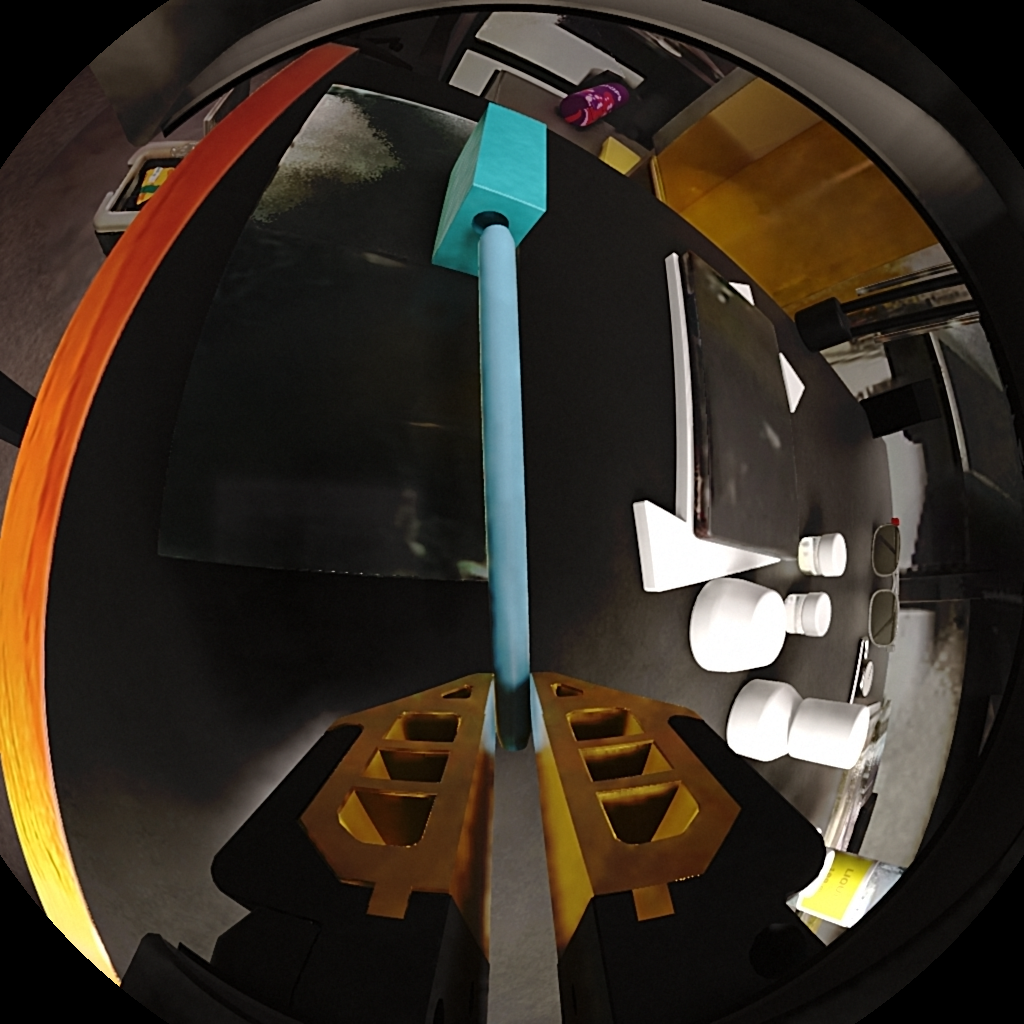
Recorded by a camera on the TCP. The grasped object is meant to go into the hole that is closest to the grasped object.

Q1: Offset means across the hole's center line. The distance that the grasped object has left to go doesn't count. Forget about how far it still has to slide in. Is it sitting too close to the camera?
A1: Yes
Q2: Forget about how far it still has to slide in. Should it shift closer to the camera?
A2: No
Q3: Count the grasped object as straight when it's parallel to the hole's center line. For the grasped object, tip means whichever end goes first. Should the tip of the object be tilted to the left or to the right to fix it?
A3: The tip should be tilted to the right.
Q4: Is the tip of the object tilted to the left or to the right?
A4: The tip is tilted to the left.
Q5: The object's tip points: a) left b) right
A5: a
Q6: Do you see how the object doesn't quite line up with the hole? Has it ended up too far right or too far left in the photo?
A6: It's ended up too far right.
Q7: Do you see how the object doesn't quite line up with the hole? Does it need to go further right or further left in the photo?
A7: It needs to go further left.
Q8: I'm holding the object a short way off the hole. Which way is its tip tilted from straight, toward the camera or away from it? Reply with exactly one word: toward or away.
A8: toward
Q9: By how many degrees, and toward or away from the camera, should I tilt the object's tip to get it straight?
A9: 5.4 degrees, away from the camera.
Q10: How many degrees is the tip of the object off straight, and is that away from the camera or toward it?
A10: 5.4°, toward the camera
